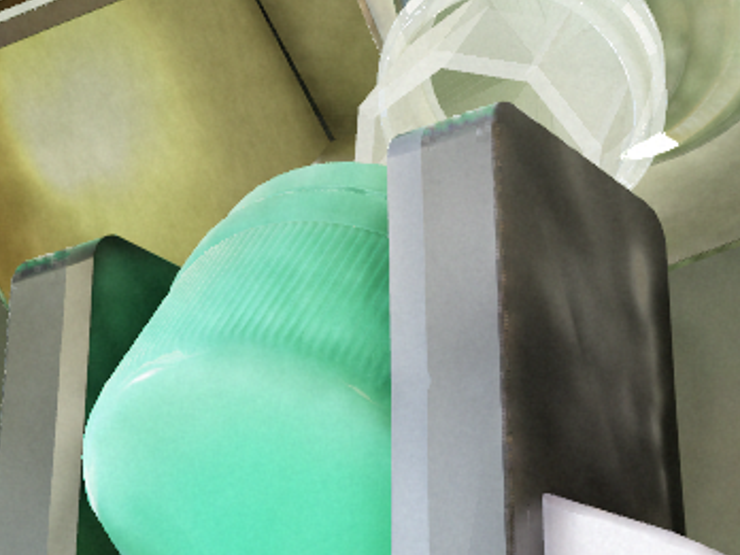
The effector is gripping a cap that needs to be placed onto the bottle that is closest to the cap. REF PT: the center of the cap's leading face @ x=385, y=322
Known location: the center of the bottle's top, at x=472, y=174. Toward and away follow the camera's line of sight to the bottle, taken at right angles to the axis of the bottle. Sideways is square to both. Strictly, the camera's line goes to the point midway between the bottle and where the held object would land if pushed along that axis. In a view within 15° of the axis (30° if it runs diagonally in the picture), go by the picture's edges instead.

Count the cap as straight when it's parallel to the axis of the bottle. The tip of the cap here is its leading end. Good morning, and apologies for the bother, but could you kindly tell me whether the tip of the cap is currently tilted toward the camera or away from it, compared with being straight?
Toward
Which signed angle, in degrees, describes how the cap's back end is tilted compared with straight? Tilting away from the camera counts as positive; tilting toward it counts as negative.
+12°
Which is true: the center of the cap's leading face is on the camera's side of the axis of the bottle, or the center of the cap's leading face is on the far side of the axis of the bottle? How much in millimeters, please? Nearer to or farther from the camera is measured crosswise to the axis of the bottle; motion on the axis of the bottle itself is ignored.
0 mm
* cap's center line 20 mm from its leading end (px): x=278, y=520
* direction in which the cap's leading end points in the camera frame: [0.29, -0.53, 0.80]
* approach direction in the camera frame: [0.22, -0.36, 0.91]
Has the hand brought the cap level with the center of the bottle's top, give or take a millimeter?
no
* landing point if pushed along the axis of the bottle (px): x=472, y=175
